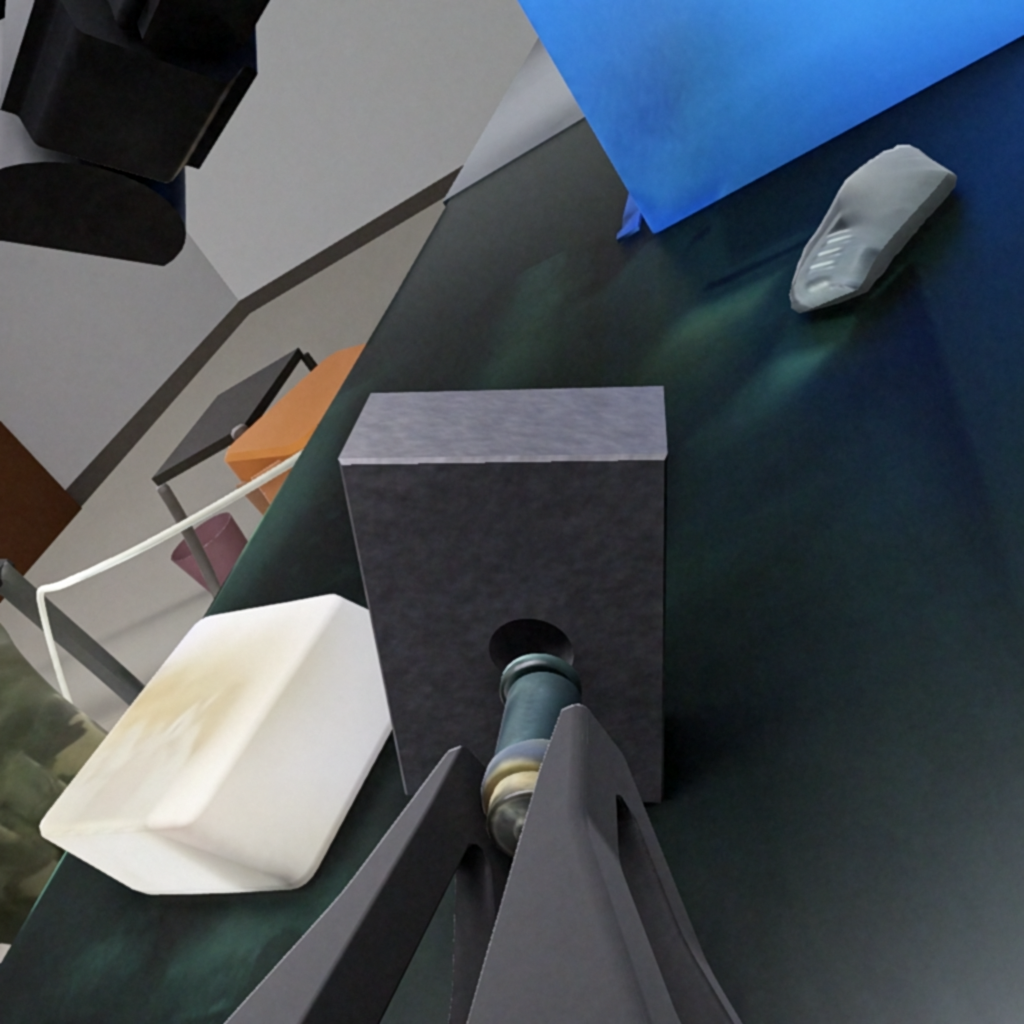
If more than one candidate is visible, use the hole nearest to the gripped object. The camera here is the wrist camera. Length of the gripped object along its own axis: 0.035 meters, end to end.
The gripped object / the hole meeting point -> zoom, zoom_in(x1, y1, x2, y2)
zoom_in(370, 460, 760, 850)
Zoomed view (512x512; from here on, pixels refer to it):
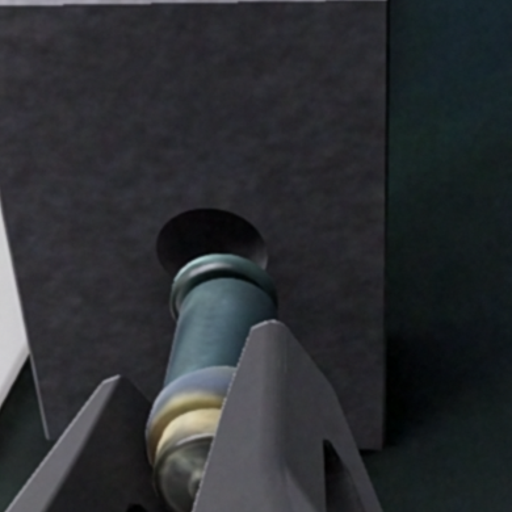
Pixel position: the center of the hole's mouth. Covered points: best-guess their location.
(211, 251)
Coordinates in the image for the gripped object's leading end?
(225, 295)
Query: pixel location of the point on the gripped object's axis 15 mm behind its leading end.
(216, 372)
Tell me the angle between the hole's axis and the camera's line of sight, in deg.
42
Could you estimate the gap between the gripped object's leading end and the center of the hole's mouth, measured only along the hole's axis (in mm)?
13.1
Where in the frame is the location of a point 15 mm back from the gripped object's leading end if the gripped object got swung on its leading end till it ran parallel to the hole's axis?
(215, 379)
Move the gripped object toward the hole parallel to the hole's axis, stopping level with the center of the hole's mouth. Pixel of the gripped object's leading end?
(232, 231)
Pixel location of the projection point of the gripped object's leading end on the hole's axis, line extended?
(203, 316)
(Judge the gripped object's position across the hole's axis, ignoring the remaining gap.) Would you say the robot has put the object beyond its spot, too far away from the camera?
No
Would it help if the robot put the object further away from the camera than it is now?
Yes
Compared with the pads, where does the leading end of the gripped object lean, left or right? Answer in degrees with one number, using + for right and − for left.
-1
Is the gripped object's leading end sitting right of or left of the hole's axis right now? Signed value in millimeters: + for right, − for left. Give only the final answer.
2.6
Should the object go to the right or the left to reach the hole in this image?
The left
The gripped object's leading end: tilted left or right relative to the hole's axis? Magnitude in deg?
0°
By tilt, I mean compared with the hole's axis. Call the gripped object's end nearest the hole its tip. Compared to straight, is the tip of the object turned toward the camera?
No
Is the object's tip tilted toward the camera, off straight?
No.
